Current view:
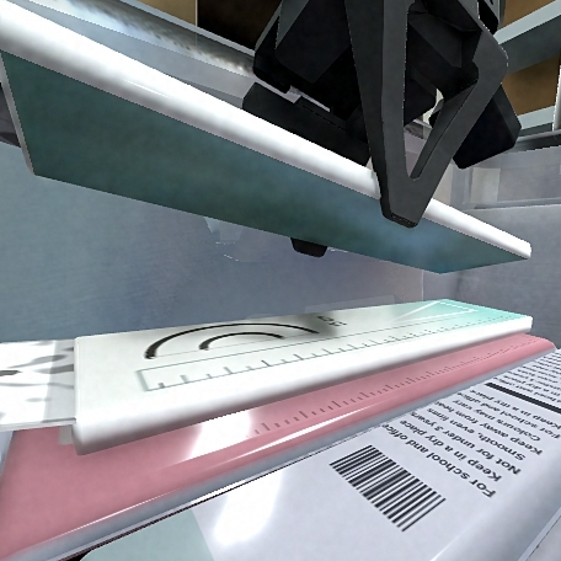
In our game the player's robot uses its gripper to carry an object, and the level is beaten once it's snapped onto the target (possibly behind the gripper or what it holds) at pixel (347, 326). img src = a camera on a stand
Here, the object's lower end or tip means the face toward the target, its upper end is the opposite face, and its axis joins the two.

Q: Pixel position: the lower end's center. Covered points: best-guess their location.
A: (352, 229)
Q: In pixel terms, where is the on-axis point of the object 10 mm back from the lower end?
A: (353, 206)
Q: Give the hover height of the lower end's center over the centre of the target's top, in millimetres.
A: 41
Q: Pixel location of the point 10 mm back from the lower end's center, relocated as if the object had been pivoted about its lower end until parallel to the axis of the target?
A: (353, 204)
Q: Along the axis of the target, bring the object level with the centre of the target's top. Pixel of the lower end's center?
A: (349, 323)
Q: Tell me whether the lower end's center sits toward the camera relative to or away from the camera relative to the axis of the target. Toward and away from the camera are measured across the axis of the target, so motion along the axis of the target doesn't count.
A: away
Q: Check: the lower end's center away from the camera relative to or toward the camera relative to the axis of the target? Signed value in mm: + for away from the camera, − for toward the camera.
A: +5
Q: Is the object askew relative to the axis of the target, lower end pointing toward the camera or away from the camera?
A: toward
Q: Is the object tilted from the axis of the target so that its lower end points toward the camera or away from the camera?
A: toward
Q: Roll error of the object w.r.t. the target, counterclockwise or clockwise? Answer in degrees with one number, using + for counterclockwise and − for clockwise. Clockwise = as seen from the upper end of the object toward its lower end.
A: -1
